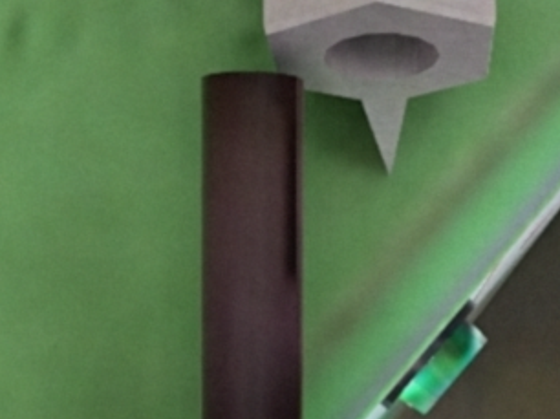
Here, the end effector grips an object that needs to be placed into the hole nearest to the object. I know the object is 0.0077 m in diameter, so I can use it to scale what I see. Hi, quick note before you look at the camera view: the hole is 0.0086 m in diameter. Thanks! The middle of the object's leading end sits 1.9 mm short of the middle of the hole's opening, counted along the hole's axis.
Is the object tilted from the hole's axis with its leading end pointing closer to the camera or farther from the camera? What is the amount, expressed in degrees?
12° closer

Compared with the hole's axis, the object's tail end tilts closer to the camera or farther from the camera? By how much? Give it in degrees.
12° farther

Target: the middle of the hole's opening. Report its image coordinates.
(381, 57)

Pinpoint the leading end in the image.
(251, 80)

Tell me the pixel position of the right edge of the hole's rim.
(439, 57)

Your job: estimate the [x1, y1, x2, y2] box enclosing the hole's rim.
[323, 32, 439, 79]

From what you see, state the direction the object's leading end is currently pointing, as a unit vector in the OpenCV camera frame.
[0.01, -1.00, -0.06]

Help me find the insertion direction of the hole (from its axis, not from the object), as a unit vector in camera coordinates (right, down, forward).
[-0.01, -0.99, 0.15]

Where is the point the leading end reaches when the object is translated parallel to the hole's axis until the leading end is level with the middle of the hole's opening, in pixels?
(251, 55)
